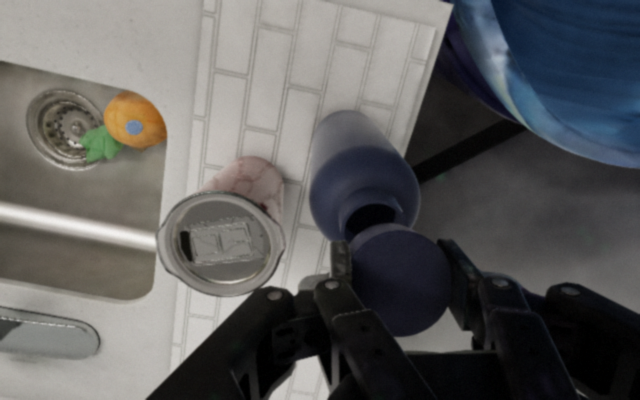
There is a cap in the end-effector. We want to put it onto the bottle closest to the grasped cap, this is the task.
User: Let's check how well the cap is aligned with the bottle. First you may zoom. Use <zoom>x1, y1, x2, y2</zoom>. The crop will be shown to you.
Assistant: <zoom>260, 170, 480, 390</zoom>
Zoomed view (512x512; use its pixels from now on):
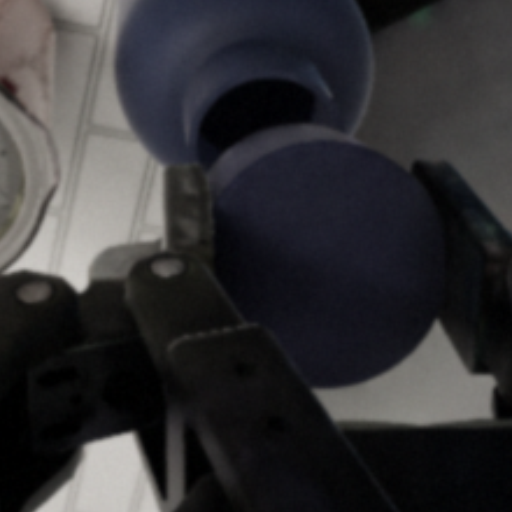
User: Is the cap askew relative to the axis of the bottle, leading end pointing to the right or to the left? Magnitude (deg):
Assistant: left, 5°
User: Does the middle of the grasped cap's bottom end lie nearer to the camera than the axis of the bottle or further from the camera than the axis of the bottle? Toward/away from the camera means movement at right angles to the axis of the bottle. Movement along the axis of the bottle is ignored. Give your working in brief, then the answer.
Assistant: Leading end at (296, 229), bottle at (266, 143)
Gap along the axis ≈ 34.2 mm
Pushed straight on, it lands at (271, 152)
Its miss has a component of 10.8 px further from the camera
Scale that way ≈ 3.85 px/mm
Offset = 10.8 / 3.85 = 2.8 mm
Answer: further
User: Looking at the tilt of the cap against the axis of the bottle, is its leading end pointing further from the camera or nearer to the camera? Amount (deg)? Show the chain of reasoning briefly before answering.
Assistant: If it were straight, the cap would be seen about 33° from end-on
It's seen about 16° from end-on
Its back end leans 33 - 16 = 17° nearer to the camera, so its leading end points further from the camera
Answer: further, 17°
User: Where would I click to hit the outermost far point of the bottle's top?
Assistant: (287, 208)
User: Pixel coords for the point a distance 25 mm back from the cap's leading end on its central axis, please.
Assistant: (322, 263)
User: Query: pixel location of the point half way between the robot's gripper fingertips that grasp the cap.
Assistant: (302, 205)
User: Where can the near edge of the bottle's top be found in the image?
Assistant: (243, 73)
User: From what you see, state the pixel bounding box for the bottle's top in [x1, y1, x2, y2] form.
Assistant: [187, 69, 345, 211]
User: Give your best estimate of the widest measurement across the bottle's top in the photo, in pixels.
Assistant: 159 px
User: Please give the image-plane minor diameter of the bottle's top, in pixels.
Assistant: 140 px
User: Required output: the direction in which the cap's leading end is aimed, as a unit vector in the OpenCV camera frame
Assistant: [0.00, -0.05, 1.00]
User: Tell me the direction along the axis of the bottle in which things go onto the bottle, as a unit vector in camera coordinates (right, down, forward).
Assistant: [-0.01, -0.36, 0.93]
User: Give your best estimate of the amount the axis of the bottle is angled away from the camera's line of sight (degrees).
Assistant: 27°
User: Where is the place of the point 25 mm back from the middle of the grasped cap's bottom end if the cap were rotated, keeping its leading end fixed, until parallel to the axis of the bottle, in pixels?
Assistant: (321, 306)
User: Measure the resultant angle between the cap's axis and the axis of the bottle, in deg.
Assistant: 18°
